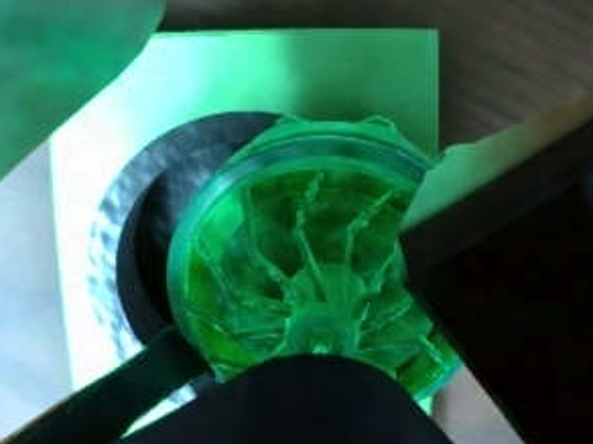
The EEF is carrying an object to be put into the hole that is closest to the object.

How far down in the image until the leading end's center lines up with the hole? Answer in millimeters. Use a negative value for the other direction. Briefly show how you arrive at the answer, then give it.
Leading end at (334, 240), hole at (247, 275)
Gap along the axis ≈ 7.3 mm
Pushed straight in, it lands at (329, 232)
Its miss has a component of 42.5 px up in the image
Scale that way ≈ 5.0 px/mm
Offset = 42.5 / 5.0 = 8.5 mm
So: 8.5
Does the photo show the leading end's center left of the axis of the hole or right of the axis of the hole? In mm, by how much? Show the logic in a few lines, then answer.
Leading end at (334, 240), hole at (247, 275)
Gap along the axis ≈ 7.3 mm
Pushed straight in, it lands at (329, 232)
Its miss has a component of 82.2 px right
Scale that way ≈ 5.16 px/mm
Offset = 82.2 / 5.16 = 15.9 mm
So: 15.9 mm right
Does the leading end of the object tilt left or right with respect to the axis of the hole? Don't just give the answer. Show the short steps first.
Leading end at (334, 240)
30 mm back along its center line: (323, 328)
If it were straight, that would be at (361, 287)
The difference has a component of 36.5 px left
At about 7.03 px/mm, that's 36.5 / 7.03 = 5.2 mm
Its rear end leans asin(5.2 / 30) = 10° that way, so its leading end points right
So: right
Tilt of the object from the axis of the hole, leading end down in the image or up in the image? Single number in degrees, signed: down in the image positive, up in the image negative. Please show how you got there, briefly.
Leading end at (334, 240)
30 mm back along its center line: (323, 328)
If it were straight, that would be at (361, 287)
The difference has a component of 42.9 px down in the image
At about 6.69 px/mm, that's 42.9 / 6.69 = 6.4 mm
Its rear end leans asin(6.4 / 30) = 12° that way, so its leading end points up in the image
So: -12
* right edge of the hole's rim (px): (380, 273)
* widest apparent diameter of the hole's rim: 265 px
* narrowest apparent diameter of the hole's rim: 254 px
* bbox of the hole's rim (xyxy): [115, 141, 380, 396]
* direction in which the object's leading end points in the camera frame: [0.11, -0.35, 0.93]
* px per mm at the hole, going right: 5.1
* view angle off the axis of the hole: 16°
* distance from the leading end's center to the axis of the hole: 18.0 mm
